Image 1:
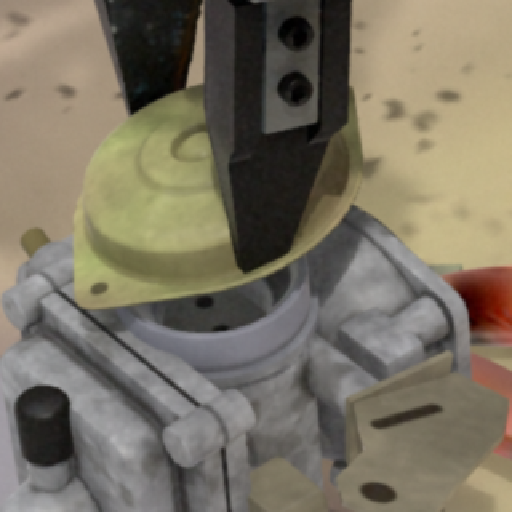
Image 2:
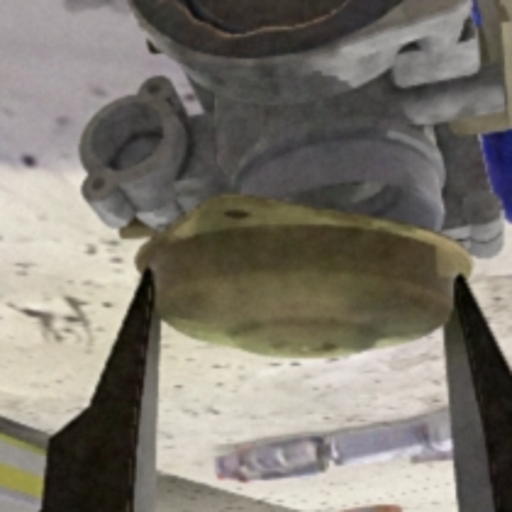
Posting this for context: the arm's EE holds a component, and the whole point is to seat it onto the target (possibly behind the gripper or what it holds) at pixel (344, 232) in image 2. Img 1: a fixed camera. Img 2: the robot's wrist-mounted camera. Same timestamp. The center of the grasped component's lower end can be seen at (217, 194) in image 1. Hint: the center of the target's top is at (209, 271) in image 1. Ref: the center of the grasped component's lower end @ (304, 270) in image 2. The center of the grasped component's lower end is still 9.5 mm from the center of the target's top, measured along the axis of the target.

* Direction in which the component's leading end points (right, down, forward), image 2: [-0.02, -0.90, 0.44]
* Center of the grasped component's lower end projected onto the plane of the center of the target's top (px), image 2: (299, 217)
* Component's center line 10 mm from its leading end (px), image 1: (201, 151)
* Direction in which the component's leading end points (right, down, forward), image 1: [0.29, 0.74, 0.61]
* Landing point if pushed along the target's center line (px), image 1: (221, 236)

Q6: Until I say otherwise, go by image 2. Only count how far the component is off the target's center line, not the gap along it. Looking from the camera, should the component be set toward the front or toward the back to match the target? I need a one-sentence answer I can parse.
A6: It should be set toward the back.

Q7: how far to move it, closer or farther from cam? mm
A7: farther, 6.6 mm

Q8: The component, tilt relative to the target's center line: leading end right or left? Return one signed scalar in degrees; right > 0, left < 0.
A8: 6.1
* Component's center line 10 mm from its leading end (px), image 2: (303, 333)
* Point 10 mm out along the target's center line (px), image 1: (205, 228)

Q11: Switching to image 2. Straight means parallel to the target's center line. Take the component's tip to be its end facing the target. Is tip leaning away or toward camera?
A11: toward
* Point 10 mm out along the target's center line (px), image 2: (351, 286)

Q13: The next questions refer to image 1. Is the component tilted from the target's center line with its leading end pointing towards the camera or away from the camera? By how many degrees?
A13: Towards, 1.2 deg

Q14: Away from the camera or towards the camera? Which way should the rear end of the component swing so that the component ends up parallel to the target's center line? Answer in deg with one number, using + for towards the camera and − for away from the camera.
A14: 1.2

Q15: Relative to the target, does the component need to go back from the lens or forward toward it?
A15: Forward toward the lens, 9.3 mm.

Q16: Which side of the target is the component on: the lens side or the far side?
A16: the far side
